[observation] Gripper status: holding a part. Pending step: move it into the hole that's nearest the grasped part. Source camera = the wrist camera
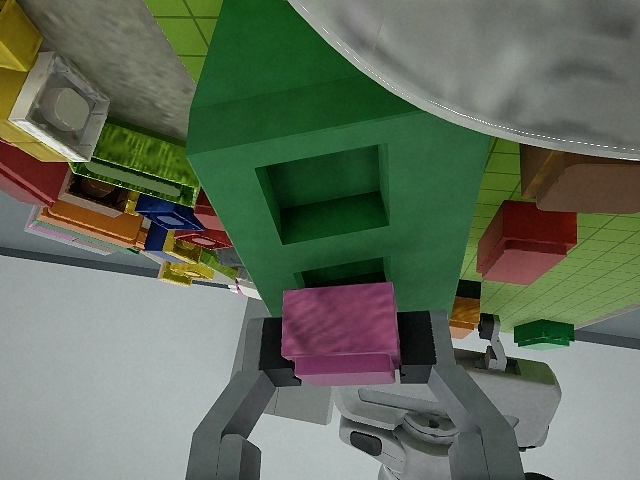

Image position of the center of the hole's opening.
(346, 288)
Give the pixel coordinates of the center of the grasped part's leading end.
(345, 301)
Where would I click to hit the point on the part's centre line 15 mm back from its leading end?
(346, 349)
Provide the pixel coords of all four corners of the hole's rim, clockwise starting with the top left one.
(292, 273), (390, 255), (391, 301), (308, 316)
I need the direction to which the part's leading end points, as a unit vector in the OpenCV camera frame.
[-0.01, -0.90, 0.43]
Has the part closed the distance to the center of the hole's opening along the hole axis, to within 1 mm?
no
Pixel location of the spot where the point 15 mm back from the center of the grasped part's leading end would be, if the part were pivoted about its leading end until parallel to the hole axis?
(353, 346)
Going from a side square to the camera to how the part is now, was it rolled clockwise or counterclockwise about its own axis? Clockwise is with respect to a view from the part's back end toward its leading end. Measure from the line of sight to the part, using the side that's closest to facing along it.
counterclockwise
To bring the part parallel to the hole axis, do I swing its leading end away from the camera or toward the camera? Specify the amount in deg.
10 degrees away
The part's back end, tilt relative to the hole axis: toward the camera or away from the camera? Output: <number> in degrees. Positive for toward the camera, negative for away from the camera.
-10
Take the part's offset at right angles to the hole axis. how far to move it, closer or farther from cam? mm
farther, 12 mm
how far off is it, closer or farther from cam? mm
closer, 12 mm
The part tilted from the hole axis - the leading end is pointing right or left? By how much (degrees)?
8 degrees right
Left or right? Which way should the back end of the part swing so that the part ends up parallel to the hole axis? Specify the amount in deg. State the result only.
8 degrees right
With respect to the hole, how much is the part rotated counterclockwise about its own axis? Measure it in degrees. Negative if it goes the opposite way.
5
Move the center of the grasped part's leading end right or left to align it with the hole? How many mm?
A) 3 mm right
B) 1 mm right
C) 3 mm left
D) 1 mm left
B
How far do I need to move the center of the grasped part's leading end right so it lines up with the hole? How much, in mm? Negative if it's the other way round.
1
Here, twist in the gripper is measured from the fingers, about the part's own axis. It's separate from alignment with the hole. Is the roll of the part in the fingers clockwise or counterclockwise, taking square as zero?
counterclockwise
